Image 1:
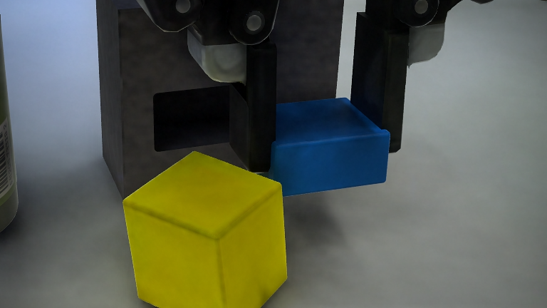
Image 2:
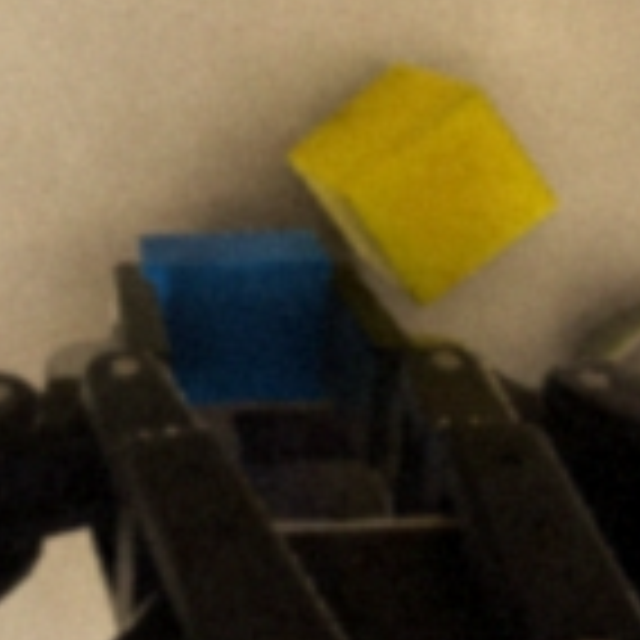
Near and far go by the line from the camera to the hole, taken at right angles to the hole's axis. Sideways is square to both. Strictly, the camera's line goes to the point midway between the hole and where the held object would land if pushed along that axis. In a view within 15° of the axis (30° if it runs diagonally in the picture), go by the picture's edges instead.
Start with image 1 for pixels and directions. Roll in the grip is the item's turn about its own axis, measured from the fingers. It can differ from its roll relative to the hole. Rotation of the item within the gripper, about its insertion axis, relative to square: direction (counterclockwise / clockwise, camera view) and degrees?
clockwise, 2°

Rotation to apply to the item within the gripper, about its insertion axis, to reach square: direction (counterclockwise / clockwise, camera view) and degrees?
counterclockwise, 2°

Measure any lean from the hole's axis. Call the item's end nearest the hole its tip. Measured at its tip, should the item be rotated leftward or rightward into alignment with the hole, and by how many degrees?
Rightward, 2°

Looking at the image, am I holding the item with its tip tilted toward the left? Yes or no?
Yes

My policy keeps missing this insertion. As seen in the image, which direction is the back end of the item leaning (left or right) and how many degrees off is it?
Right, 2 degrees

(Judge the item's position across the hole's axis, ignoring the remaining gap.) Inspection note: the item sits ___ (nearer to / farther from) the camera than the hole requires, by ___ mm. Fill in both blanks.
Farther from, 12.9 mm

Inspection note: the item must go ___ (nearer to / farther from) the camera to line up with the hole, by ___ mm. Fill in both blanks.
Nearer to, 12.9 mm

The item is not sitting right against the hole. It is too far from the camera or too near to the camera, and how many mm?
Too far from the camera, by 12.9 mm.

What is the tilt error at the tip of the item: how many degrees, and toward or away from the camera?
3° away from the camera

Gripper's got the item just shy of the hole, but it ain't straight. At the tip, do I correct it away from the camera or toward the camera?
Toward

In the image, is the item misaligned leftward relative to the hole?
No

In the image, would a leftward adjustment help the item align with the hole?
Yes
